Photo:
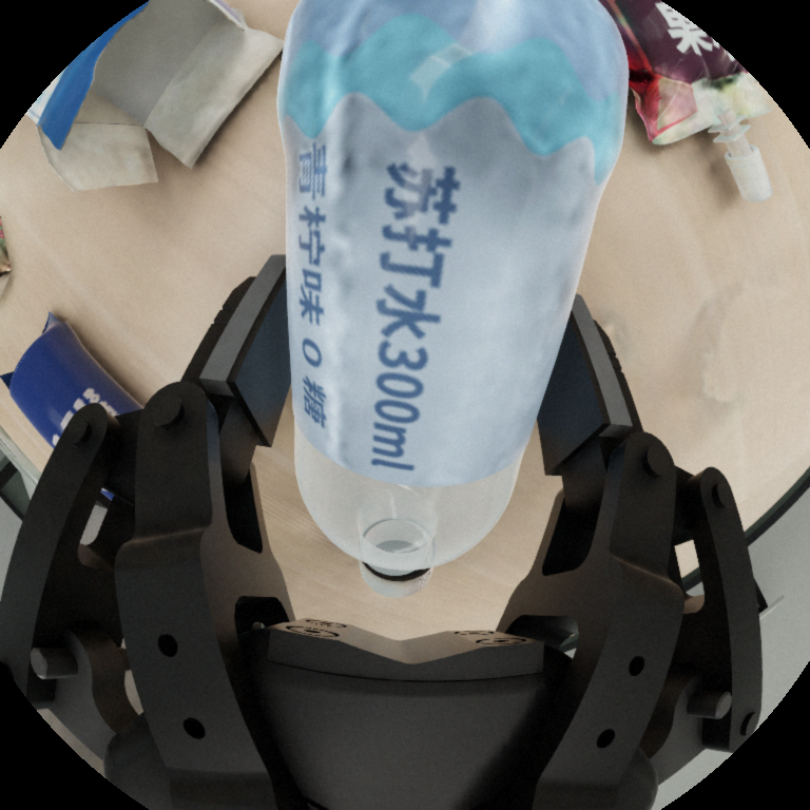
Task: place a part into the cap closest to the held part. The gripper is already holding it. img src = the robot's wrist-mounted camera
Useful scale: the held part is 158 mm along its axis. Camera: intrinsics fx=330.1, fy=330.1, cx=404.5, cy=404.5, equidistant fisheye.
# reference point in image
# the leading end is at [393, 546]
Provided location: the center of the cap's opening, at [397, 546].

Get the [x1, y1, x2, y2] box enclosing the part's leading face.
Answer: [360, 519, 427, 575]
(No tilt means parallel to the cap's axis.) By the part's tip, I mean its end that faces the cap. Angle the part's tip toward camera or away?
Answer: toward
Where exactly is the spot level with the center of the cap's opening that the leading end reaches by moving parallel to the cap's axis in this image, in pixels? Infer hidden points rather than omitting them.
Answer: [393, 550]
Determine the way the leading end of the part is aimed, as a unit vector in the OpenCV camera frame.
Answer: [-0.09, 0.81, 0.58]
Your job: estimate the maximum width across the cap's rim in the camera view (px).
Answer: 70
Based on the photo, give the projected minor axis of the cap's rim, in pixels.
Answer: 56
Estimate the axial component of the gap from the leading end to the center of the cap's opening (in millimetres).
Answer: 3.3
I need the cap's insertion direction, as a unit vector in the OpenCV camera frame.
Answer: [-0.06, 0.84, 0.54]
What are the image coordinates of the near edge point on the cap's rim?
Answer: [395, 577]
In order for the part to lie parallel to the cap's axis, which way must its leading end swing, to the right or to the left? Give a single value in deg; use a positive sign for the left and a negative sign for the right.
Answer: -2
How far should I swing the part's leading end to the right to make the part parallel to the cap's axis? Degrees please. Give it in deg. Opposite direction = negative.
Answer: 2
